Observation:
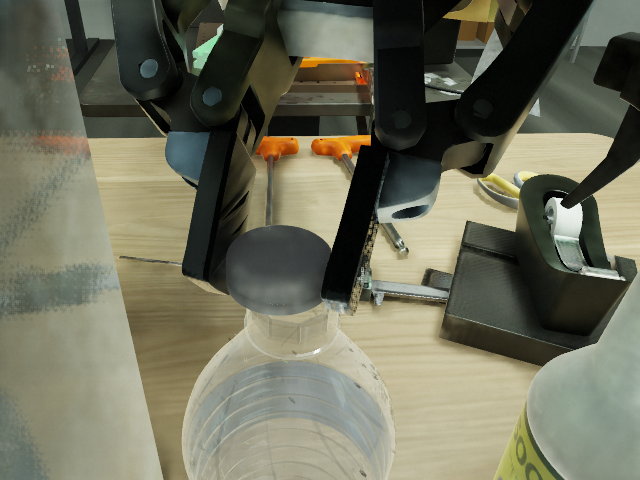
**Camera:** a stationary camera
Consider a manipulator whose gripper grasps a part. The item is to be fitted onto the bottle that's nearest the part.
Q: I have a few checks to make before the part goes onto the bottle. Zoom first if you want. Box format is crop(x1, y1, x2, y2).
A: crop(170, 210, 350, 390)
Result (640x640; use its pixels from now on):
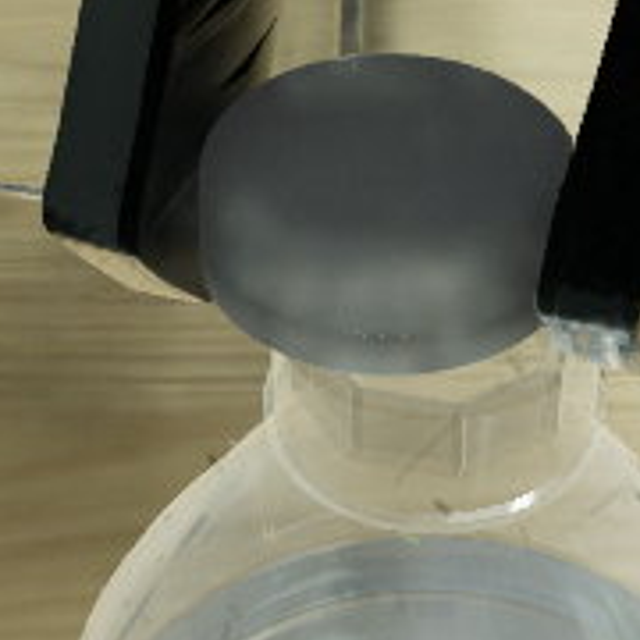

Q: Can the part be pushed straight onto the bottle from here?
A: Not yet. Move the part 3 mm right. Then push it straight on.

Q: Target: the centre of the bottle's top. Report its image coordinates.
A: [437, 314]

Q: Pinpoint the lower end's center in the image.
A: [390, 255]

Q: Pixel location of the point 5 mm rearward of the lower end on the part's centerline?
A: [391, 197]

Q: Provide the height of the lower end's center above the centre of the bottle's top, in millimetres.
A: 5

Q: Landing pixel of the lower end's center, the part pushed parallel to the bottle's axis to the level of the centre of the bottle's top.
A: [389, 313]
